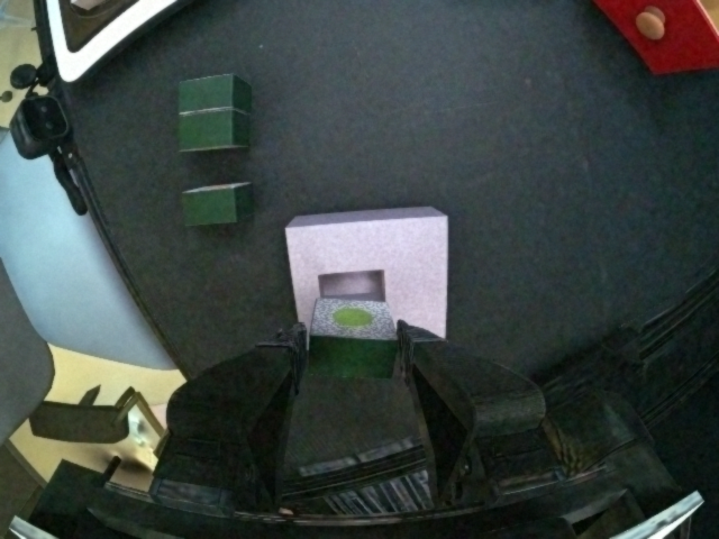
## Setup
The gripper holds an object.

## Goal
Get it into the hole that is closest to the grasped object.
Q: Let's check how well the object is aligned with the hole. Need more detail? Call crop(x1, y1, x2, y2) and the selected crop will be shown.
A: crop(290, 240, 430, 380)
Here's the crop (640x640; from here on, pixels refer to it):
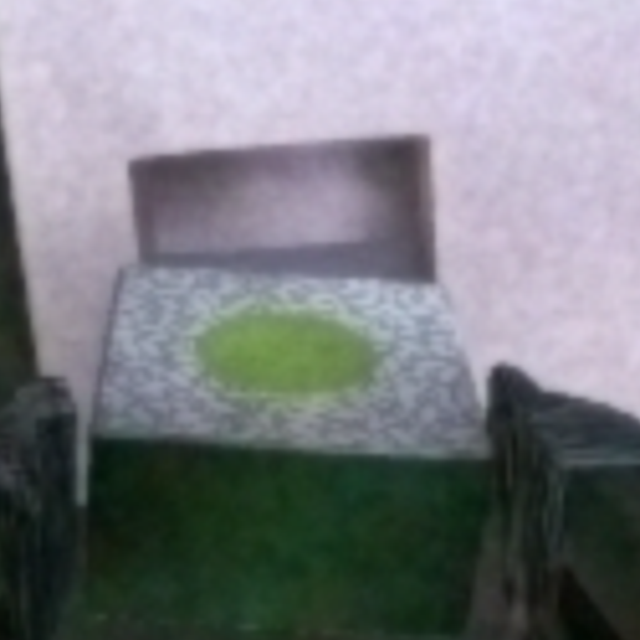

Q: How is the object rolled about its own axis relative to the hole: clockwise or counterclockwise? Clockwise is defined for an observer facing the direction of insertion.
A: clockwise

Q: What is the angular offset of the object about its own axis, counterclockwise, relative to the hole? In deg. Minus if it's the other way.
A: -8.9

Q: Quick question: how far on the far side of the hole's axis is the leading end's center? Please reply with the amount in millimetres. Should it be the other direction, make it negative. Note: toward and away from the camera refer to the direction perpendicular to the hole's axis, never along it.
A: 3.5

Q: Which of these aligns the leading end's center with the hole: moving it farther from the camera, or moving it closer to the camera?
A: closer

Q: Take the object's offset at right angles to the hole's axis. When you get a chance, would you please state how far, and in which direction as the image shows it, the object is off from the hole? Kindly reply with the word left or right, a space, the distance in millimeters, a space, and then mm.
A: left 1.6 mm

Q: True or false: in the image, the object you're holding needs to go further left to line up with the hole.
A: False

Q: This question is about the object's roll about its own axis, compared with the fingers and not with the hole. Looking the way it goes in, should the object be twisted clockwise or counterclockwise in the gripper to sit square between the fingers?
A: It should be twisted counterclockwise in the gripper.
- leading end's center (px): (276, 354)
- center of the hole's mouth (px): (285, 229)
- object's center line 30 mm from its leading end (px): (280, 498)
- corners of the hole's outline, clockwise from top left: (126, 156), (430, 132), (438, 299), (146, 322)
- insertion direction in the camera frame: [-0.03, -0.32, 0.95]
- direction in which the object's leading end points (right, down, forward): [-0.04, -0.34, 0.94]
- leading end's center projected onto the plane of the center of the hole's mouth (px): (274, 255)
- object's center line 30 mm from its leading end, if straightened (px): (279, 492)
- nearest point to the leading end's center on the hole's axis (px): (289, 326)
